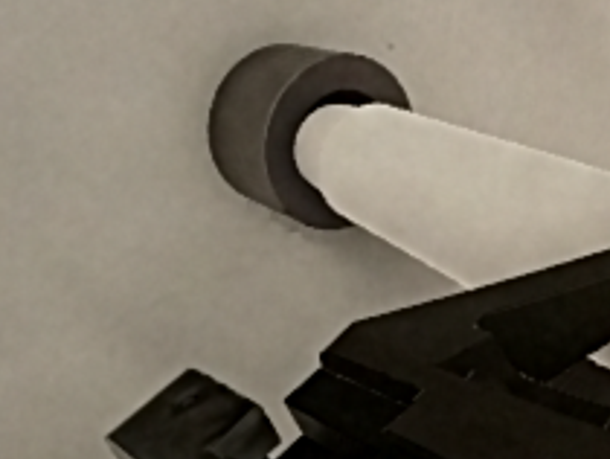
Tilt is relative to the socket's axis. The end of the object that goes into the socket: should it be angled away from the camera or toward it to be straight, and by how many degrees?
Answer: Toward the camera, 4°

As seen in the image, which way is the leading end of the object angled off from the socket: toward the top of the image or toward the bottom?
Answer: top

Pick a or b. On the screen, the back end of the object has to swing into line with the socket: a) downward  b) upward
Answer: b

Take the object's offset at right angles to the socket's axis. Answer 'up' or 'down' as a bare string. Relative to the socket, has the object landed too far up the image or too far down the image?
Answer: down

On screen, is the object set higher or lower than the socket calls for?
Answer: lower

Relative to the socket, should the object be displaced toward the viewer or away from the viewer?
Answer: Away from the viewer

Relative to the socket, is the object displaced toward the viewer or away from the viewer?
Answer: Toward the viewer
